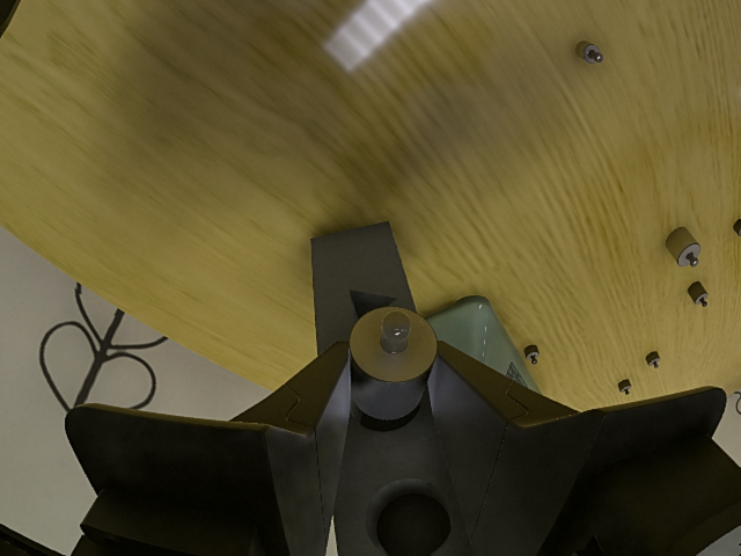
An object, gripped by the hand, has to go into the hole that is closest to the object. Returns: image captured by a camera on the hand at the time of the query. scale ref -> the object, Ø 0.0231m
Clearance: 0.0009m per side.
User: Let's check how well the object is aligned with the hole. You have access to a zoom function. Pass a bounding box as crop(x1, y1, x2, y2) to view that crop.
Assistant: crop(250, 240, 470, 460)
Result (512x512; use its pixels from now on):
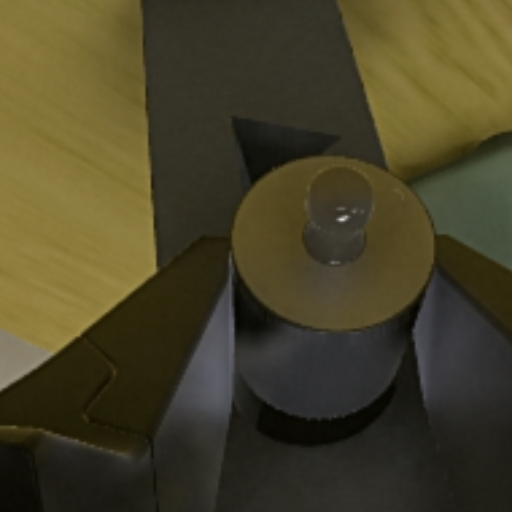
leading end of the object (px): [317, 339]
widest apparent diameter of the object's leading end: 170 px
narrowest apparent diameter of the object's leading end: 152 px
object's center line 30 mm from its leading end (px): [336, 223]
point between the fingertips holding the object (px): [306, 275]
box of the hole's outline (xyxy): [228, 292, 401, 446]
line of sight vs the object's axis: 25 degrees
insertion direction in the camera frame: [0.16, 0.69, 0.70]
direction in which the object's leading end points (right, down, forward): [-0.03, 0.65, 0.76]
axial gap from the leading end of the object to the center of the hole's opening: 7.7 mm
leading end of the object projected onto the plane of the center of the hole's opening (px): [324, 364]

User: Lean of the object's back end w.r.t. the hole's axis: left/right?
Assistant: right

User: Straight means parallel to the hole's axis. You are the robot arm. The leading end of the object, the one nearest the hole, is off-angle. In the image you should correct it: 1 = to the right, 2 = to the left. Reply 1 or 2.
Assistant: 1

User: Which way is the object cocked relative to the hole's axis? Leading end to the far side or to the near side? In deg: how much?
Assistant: far side, 6 degrees

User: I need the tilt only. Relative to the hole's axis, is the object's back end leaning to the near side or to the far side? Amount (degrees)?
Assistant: near side, 6 degrees

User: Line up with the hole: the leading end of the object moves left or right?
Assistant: left
